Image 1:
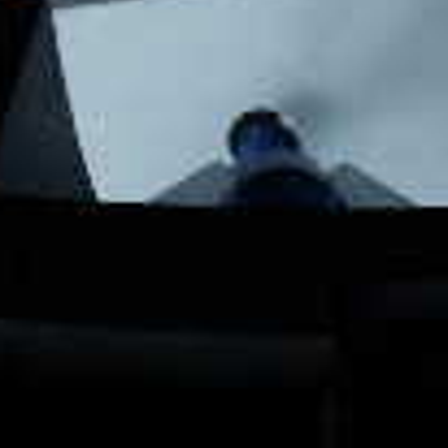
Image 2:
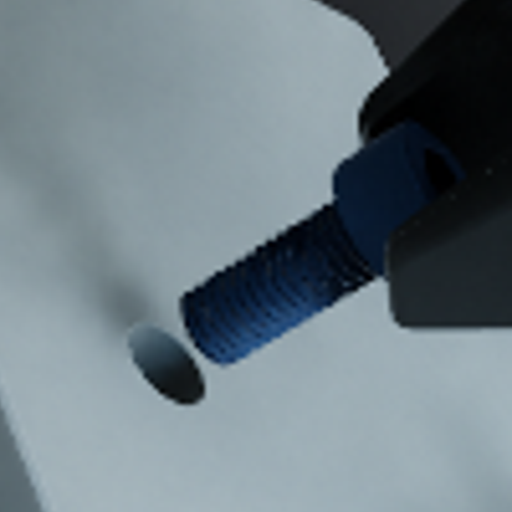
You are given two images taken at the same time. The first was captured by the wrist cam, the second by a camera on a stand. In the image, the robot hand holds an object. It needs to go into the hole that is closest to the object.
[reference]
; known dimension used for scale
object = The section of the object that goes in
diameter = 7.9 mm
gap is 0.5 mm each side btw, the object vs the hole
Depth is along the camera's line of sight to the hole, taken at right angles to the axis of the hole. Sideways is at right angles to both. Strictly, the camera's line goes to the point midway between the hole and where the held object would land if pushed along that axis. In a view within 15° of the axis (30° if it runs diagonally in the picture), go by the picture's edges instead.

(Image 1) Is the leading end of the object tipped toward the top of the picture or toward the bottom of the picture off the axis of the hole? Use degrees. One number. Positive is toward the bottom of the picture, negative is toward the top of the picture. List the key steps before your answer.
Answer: Leading end at (269, 149)
20 mm back along its center line: (278, 194)
If it were straight, that would be at (294, 181)
The difference has a component of 12.9 px toward the bottom of the picture
At about 7.82 px/mm, that's 12.9 / 7.82 = 1.6 mm
Its back end leans asin(1.6 / 20) = 5° that way, so its leading end points toward the top of the picture
Answer: -5
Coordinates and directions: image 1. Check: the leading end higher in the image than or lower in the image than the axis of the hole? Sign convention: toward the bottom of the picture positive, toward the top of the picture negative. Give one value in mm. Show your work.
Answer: Leading end at (269, 149), hole at (262, 140)
Gap along the axis ≈ 5.5 mm
Pushed straight in, it lands at (263, 141)
Its miss has a component of 1.2 px toward the bottom of the picture
Scale that way ≈ 6.88 px/mm
Offset = 1.2 / 6.88 = 0.2 mm
Answer: 0.2
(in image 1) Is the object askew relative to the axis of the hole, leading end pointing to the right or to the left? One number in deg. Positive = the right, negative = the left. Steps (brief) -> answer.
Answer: Leading end at (269, 149)
20 mm back along its center line: (278, 194)
If it were straight, that would be at (294, 181)
The difference has a component of 15.7 px to the left
At about 8.55 px/mm, that's 15.7 / 8.55 = 1.8 mm
Its back end leans asin(1.8 / 20) = 5° that way, so its leading end points to the right
Answer: 5
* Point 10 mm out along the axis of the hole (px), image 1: (273, 154)
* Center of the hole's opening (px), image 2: (167, 363)
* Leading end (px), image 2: (206, 330)
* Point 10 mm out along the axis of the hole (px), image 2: (238, 304)
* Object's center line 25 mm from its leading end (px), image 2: (420, 199)
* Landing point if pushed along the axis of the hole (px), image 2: (168, 362)
